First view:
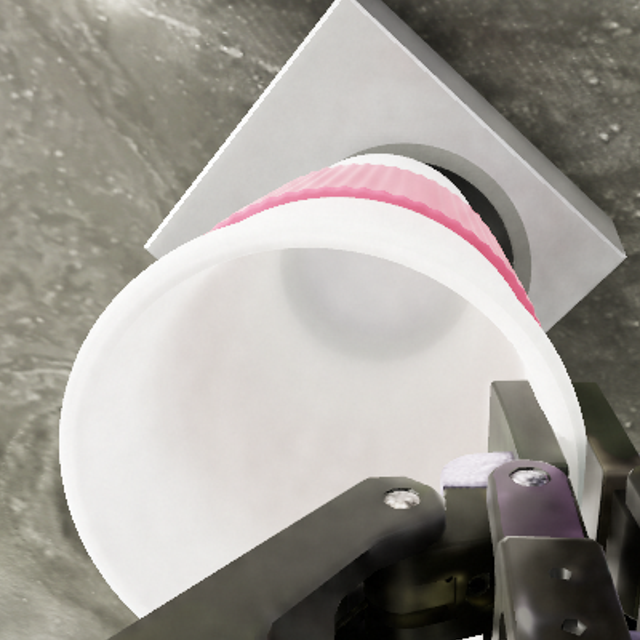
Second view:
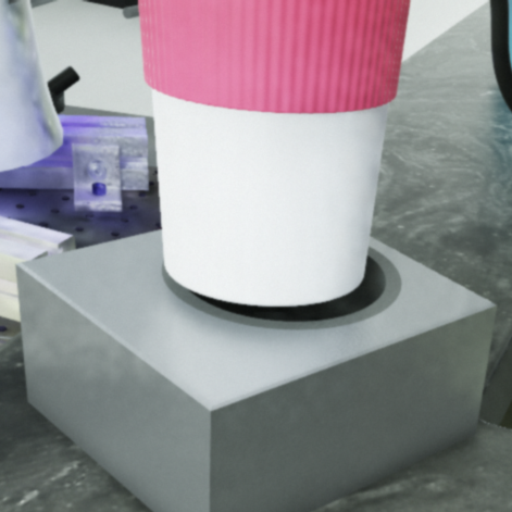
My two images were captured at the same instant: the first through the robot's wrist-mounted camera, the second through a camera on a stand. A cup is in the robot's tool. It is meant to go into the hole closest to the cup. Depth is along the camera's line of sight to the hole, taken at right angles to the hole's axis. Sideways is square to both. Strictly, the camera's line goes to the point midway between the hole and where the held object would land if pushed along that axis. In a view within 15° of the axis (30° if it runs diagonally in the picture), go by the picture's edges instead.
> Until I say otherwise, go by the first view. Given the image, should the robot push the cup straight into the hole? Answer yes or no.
No. Swing the cup's tail end 3.9 degrees to the left and 3.1 degrees further from the camera, pivoting on its leading end. Shift the cup 9.4 mm to the right and 1.0 mm further from the camera. Then guide it straight in.
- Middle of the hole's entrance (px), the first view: (405, 269)
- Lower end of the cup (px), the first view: (380, 257)
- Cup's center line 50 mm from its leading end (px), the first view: (368, 299)
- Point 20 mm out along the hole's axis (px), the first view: (397, 286)
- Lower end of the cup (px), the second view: (265, 270)
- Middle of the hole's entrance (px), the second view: (283, 272)
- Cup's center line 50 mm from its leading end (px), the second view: (271, 125)
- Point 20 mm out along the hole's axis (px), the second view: (286, 220)
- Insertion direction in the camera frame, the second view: [-0.12, 0.84, 0.53]
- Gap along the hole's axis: 3.9 mm
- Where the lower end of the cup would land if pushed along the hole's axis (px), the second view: (265, 280)
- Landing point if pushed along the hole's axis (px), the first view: (381, 254)
